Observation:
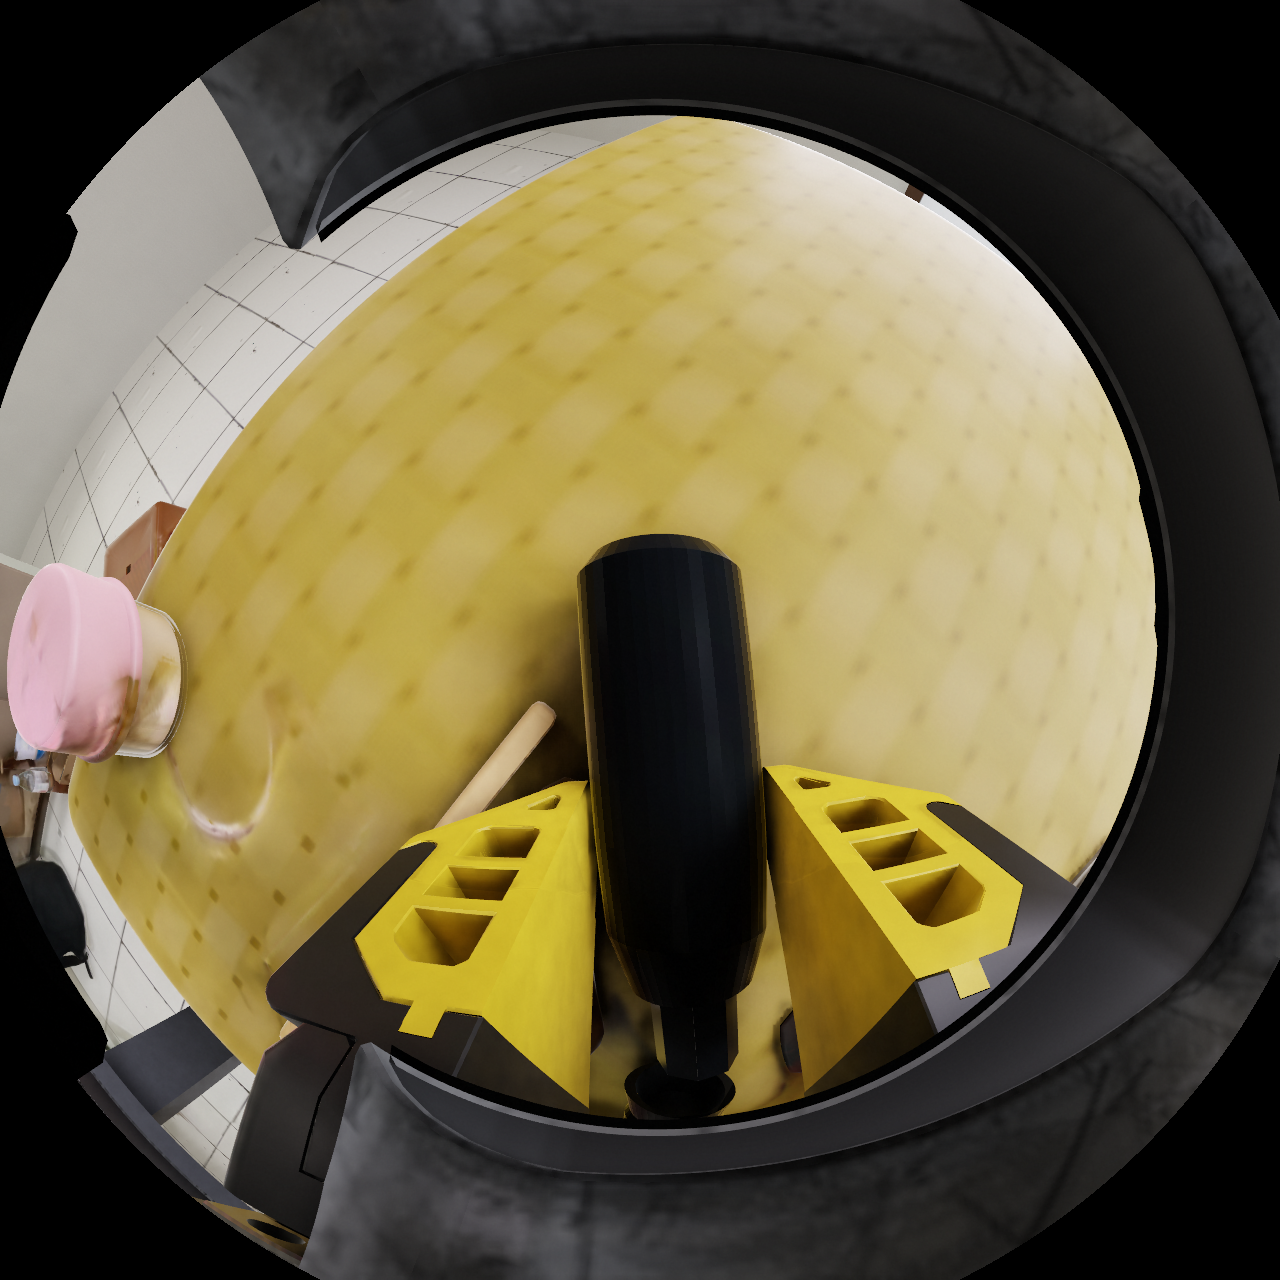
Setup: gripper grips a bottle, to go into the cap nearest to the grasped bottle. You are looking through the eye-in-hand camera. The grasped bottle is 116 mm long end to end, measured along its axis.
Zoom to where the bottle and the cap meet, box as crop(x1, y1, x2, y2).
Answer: crop(520, 760, 900, 1140)
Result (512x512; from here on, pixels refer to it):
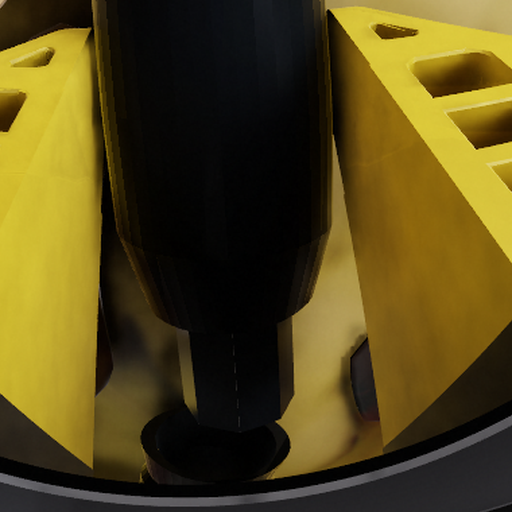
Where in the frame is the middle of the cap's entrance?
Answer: [216, 441]
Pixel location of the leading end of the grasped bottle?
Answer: [239, 400]
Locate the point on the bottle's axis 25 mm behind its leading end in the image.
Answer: [232, 288]
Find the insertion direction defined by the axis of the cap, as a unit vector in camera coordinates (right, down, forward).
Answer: [-0.11, 0.98, -0.17]
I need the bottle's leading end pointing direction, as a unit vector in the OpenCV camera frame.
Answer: [0.08, 0.98, -0.16]
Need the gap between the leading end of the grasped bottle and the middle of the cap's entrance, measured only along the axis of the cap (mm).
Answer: 9.3 mm
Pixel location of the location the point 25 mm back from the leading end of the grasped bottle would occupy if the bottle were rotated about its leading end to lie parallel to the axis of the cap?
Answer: [261, 286]
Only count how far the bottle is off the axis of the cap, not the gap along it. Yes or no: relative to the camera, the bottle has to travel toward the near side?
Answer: Yes
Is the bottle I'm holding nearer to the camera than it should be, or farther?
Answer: It's farther than it should be.
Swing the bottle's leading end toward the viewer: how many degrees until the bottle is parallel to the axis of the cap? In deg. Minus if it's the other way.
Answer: 3
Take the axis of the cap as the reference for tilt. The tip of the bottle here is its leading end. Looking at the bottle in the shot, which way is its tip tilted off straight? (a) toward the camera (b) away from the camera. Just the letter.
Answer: b
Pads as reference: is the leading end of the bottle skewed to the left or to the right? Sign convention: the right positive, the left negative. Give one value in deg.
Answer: 1
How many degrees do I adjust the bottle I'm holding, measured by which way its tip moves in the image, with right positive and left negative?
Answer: -11°
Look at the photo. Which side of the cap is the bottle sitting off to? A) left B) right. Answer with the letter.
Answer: B
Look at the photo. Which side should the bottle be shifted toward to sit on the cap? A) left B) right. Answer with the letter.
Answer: A
